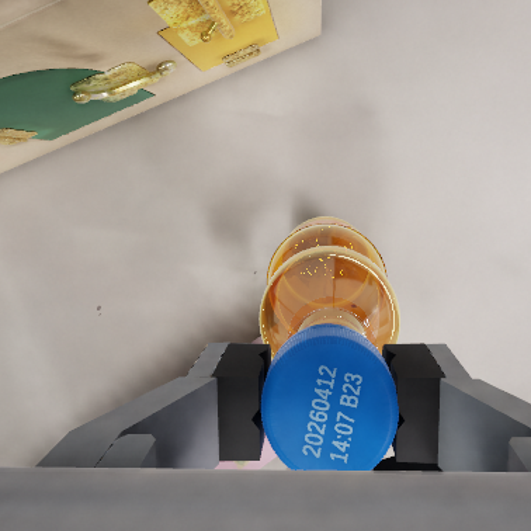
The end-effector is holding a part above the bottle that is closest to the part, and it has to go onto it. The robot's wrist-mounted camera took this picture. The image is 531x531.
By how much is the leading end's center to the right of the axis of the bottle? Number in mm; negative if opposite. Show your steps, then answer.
Leading end at [328, 384], bottle at [331, 358]
Gap along the axis ≈ 32.0 mm
Pushed straight on, it lands at [325, 325]
Its miss has a component of 4.2 px to the left
Scale that way ≈ 3.07 px/mm
Offset = 4.2 / 3.07 = 1.4 mm
Answer: -1.4
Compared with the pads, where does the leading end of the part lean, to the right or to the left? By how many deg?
1 degree right
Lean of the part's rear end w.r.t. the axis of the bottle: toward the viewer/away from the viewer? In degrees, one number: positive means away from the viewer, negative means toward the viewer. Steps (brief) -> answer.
If it were straight, the part would be seen about 32° from end-on
It's seen about 19° from end-on
Its rear end leans 32 - 19 = 13° toward the viewer, so its leading end points away from the viewer
Answer: -13
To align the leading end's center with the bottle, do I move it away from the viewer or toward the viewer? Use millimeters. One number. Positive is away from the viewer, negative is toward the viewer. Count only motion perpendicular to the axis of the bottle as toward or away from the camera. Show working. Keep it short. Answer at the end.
Leading end at [328, 384], bottle at [331, 358]
Gap along the axis ≈ 32.0 mm
Pushed straight on, it lands at [325, 325]
Its miss has a component of 33.6 px toward the viewer
Scale that way ≈ 2.94 px/mm
Offset = 33.6 / 2.94 = 11.4 mm
Answer: 11.4
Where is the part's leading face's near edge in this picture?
[325, 322]
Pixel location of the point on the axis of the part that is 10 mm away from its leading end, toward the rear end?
[328, 402]
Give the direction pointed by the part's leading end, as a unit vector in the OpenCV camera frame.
[0.03, 0.13, 0.99]
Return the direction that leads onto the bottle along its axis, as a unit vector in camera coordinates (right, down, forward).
[0.01, -0.09, 1.00]
